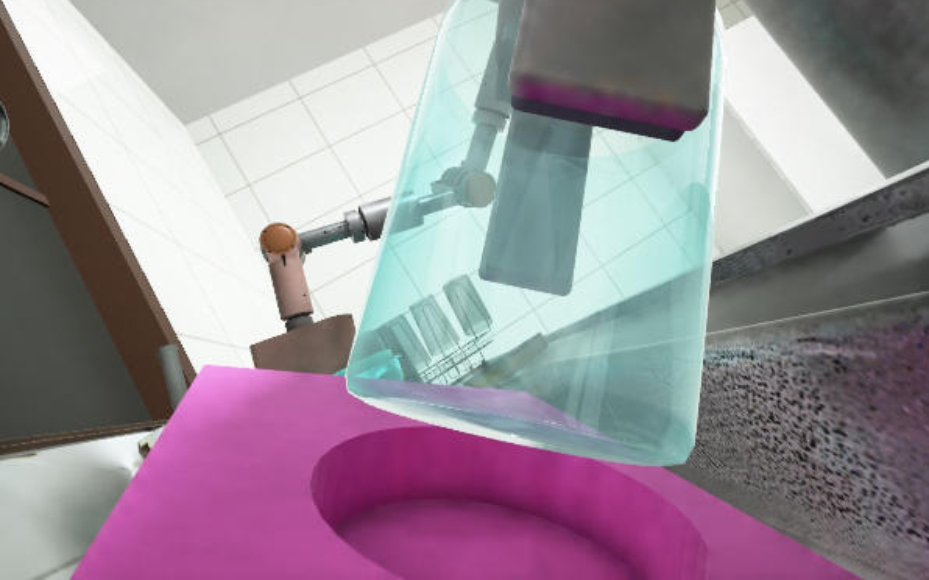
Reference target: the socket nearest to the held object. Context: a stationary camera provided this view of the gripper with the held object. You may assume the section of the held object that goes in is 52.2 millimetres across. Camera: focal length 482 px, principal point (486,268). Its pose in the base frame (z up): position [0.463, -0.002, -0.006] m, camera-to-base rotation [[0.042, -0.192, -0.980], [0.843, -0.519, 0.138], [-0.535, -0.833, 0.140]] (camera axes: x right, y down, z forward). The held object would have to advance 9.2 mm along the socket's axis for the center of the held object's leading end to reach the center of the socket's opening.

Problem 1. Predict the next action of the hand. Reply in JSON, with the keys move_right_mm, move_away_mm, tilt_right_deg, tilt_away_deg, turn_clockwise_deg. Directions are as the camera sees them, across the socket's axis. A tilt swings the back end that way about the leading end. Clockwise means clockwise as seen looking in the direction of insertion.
{"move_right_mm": 1.1, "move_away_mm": 3.1, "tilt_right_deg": 0, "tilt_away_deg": -20, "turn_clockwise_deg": 0}

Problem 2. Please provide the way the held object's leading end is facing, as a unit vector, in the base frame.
[0.18, -0.69, -0.70]

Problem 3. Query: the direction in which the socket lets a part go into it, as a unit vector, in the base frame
[-0.16, -0.66, -0.73]

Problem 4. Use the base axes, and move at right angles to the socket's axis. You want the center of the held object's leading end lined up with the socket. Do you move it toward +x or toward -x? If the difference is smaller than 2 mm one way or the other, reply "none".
-x
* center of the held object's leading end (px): (508,434)
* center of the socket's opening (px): (506,489)
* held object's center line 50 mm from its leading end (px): (557,159)
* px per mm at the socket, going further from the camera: 2.6
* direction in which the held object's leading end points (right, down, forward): [-0.20, 0.91, -0.37]
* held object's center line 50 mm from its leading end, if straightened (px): (564,110)
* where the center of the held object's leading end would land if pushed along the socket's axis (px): (497,495)
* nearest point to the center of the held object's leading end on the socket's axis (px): (516,430)
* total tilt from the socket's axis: 19.6 degrees
